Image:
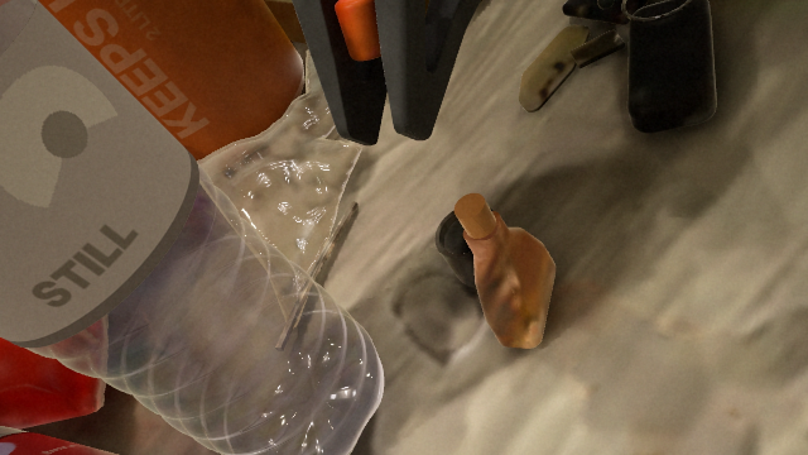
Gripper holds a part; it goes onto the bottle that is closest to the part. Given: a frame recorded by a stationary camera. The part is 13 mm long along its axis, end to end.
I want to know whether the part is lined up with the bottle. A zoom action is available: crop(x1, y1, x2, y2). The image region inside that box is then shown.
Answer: crop(260, 10, 570, 320)
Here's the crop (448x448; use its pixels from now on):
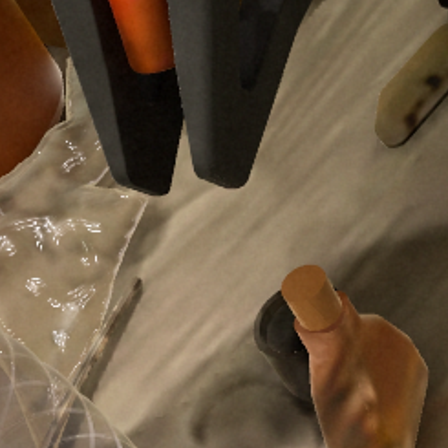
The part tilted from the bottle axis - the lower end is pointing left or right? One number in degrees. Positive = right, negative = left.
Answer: -13
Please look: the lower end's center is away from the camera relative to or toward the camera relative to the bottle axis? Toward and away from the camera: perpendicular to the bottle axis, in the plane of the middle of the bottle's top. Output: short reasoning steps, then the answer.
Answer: Lower end at [169, 60], bottle at [303, 282]
Gap along the axis ≈ 50.3 mm
Pushed straight on, it lands at [288, 256]
Its miss has a component of 30.0 px away from the camera
Scale that way ≈ 3.42 px/mm
Offset = 30.0 / 3.42 = 8.8 mm
So: Away
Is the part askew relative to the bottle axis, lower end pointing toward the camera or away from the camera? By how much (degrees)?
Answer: 12° toward
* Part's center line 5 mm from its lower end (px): [159, 30]
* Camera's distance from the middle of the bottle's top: 17.5 cm
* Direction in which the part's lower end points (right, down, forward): [0.29, 0.81, 0.51]
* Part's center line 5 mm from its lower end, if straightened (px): [154, 35]
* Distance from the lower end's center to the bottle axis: 8.8 mm
